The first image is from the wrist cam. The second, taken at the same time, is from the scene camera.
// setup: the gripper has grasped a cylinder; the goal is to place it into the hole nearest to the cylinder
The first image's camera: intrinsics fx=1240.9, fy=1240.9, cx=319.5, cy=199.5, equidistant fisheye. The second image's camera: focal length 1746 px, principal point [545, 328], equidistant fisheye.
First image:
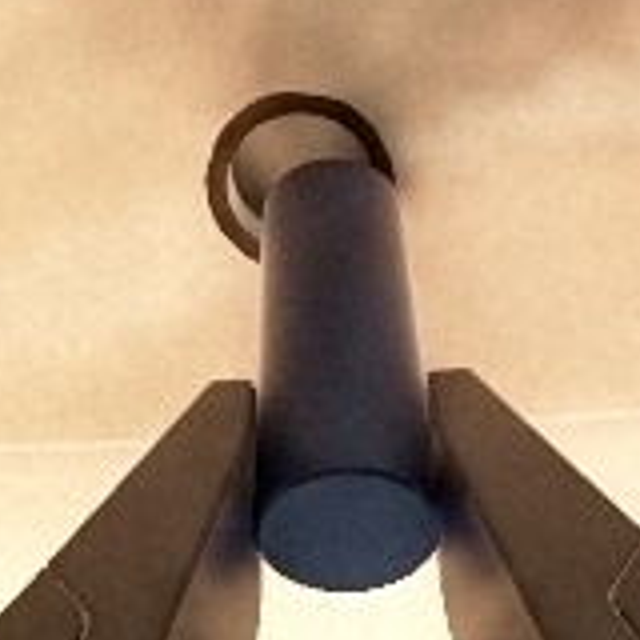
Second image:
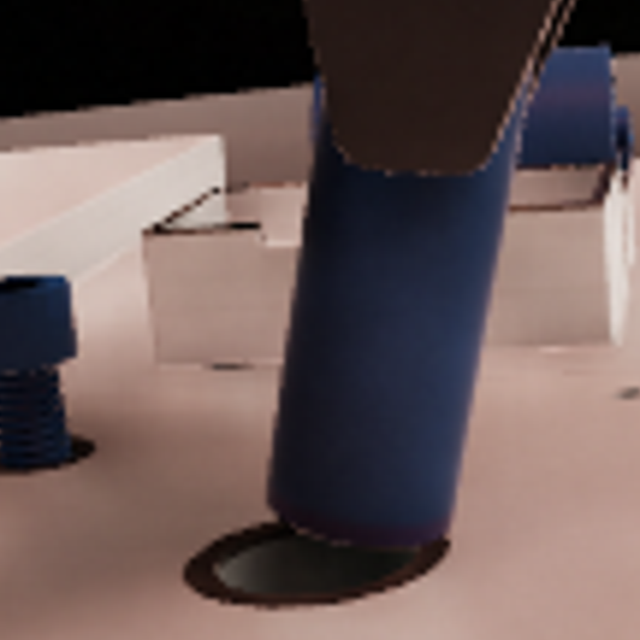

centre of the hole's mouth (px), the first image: [300, 185]
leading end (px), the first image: [332, 215]
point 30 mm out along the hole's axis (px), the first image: [298, 281]
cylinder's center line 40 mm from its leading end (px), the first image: [344, 462]
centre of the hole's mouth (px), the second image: [317, 556]
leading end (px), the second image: [358, 512]
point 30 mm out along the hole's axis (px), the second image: [275, 202]
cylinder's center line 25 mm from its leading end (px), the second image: [403, 227]
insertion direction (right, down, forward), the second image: [0.08, 0.97, 0.23]
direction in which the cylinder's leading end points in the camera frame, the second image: [-0.17, 0.95, 0.26]
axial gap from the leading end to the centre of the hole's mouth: 2 mm
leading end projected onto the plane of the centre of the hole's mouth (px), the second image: [361, 540]
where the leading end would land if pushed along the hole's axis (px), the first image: [332, 208]

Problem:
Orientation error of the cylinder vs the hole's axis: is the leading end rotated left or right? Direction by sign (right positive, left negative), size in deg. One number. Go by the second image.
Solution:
-14

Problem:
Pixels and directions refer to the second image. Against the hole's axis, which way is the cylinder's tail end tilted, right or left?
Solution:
right

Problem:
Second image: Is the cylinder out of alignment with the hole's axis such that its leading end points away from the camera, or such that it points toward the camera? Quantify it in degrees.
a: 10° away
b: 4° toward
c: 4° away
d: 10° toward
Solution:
c

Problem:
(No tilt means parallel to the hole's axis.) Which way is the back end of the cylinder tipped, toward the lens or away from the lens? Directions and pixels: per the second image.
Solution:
Toward the lens

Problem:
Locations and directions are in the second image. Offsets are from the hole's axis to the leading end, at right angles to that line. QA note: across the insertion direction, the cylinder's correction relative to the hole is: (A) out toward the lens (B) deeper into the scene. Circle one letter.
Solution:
A

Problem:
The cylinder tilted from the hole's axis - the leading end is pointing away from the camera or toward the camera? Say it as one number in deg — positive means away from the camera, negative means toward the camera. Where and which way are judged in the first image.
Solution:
-15

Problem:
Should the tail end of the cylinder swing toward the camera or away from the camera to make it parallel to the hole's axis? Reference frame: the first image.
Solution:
toward

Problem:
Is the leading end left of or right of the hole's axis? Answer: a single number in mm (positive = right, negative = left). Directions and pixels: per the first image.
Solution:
4

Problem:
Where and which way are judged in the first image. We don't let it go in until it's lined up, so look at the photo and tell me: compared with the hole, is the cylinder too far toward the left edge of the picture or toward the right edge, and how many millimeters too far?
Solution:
Toward the right edge, 4 mm
